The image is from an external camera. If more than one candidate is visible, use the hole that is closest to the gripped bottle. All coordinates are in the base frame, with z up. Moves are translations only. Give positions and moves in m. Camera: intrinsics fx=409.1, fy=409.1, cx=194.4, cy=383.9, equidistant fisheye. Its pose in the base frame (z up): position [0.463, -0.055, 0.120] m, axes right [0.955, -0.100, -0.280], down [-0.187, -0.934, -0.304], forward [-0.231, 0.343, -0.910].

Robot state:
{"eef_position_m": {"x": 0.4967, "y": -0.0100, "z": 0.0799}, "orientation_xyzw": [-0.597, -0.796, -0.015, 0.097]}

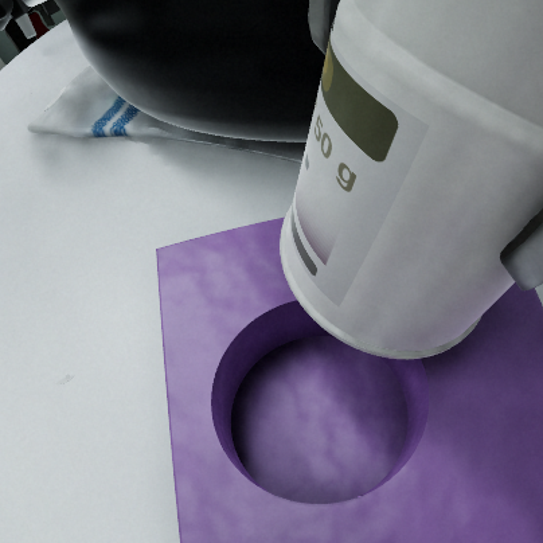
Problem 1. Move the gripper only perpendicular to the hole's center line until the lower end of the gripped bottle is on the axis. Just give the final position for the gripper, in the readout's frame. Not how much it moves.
{"x": 0.4764, "y": -0.0322, "z": 0.0799}
